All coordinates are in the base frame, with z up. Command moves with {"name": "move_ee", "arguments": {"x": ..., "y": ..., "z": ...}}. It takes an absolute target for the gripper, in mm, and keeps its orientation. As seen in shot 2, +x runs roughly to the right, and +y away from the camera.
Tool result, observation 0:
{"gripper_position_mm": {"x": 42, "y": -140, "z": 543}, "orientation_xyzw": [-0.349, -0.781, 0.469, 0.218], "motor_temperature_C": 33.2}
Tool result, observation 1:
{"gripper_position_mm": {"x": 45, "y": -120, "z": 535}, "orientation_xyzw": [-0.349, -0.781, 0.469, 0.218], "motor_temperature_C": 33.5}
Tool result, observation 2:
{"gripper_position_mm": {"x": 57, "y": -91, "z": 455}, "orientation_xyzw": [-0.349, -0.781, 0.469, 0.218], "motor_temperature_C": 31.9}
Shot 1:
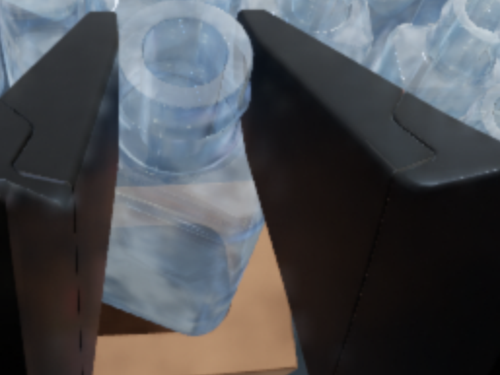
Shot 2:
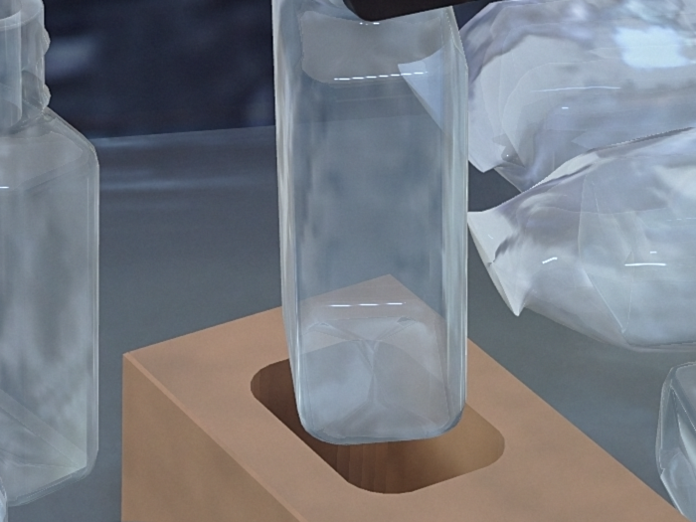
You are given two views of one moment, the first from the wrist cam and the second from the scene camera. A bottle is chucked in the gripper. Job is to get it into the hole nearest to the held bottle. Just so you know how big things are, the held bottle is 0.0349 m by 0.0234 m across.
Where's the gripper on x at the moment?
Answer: 57
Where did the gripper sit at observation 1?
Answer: {"x": 45, "y": -120, "z": 535}
